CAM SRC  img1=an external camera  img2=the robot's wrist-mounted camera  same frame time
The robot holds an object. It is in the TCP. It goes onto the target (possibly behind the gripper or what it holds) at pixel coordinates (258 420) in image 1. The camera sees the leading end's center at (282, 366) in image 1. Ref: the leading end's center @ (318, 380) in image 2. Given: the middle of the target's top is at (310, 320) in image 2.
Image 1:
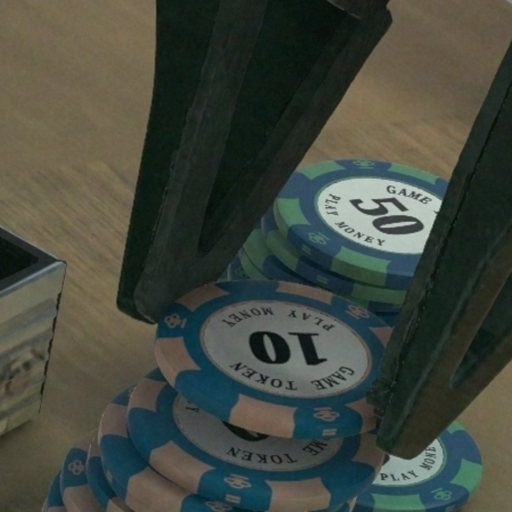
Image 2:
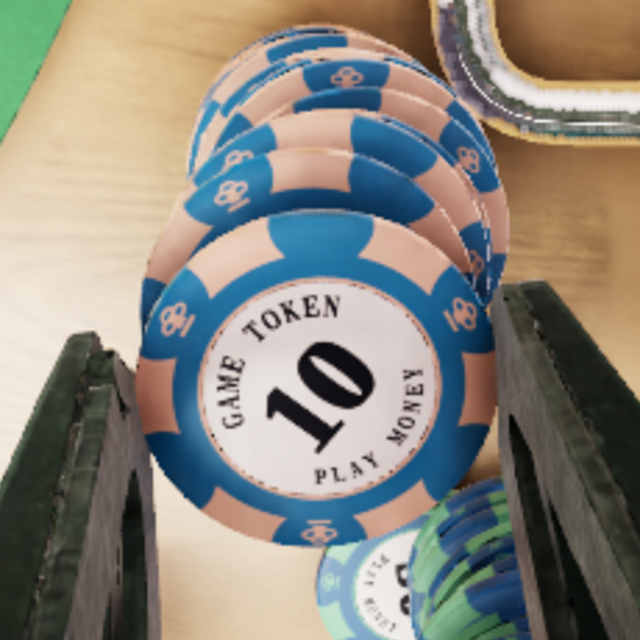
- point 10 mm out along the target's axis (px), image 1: (271, 365)
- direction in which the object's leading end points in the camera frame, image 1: [-0.18, 0.86, 0.48]
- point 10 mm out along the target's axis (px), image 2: (315, 355)
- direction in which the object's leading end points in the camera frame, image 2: [-0.08, -0.34, 0.94]
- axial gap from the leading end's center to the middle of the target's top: 8.3 mm
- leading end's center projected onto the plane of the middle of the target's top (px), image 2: (314, 350)
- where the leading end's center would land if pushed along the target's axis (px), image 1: (272, 411)
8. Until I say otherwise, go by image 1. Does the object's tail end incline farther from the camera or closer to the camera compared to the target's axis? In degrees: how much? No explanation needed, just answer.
1.3° closer
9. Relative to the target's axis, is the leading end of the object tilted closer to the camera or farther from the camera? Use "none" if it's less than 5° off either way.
none
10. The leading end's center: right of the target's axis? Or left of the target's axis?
right
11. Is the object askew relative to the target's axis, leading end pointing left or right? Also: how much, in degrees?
0.7° right
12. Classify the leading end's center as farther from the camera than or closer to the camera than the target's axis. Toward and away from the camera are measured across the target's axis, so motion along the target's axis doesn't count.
farther
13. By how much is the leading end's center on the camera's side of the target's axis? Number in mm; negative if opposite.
-3.5
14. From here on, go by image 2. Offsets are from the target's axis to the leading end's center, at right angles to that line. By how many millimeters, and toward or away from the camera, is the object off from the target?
3.9 mm away from the camera.
